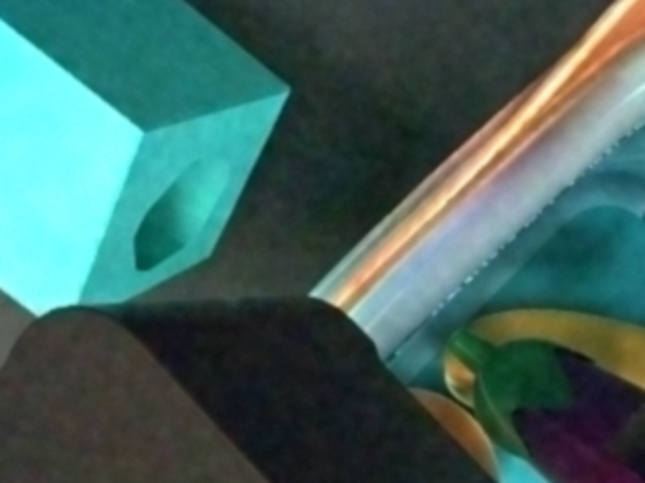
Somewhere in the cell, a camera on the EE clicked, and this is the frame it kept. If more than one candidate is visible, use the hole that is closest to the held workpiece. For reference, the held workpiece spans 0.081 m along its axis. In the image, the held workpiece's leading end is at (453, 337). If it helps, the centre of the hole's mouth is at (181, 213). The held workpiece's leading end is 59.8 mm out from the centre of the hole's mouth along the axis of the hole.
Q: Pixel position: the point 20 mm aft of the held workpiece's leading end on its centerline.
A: (527, 390)
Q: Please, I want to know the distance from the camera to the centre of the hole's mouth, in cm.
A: 20.3 cm
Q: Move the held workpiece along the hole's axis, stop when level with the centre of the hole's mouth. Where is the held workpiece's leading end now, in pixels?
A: (226, 157)
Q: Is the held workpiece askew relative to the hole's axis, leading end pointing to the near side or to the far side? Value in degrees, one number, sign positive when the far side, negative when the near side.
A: 1
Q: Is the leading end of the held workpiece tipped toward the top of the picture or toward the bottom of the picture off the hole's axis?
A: down
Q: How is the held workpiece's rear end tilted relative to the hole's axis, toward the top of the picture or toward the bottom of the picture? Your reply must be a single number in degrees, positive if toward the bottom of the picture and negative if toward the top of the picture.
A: -3
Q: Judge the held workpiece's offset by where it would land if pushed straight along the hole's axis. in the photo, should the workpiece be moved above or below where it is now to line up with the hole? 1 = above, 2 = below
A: 2
